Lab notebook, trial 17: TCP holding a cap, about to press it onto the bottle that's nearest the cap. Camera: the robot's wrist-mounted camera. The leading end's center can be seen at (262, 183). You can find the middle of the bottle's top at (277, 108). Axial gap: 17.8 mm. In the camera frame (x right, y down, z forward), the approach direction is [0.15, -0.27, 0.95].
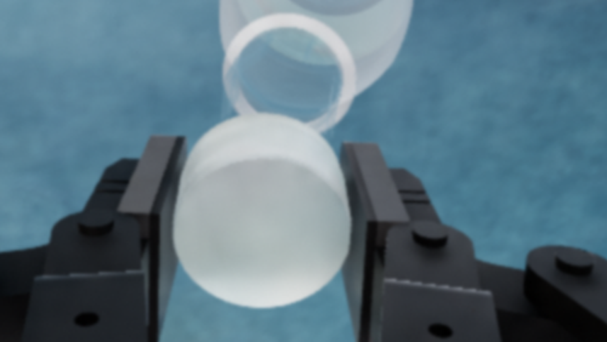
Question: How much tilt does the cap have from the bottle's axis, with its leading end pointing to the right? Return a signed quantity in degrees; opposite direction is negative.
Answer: -10
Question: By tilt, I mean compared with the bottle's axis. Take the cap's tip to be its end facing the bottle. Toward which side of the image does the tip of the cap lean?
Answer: Left
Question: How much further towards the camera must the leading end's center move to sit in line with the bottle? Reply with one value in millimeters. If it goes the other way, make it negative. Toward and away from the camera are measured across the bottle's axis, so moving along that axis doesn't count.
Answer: 7.6
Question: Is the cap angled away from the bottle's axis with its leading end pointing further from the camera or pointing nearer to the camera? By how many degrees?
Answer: 0°
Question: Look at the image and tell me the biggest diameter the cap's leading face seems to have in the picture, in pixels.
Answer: 159 px
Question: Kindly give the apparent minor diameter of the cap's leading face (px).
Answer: 137 px
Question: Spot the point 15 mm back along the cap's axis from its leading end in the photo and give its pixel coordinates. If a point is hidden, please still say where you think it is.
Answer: (262, 231)
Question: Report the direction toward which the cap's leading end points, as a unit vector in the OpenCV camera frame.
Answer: [-0.01, -0.33, 0.94]
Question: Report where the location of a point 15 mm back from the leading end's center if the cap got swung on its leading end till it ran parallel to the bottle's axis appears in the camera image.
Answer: (248, 226)
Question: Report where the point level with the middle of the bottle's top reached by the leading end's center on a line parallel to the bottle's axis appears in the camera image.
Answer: (276, 141)
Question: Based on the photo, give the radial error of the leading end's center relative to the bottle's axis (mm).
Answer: 7.8 mm
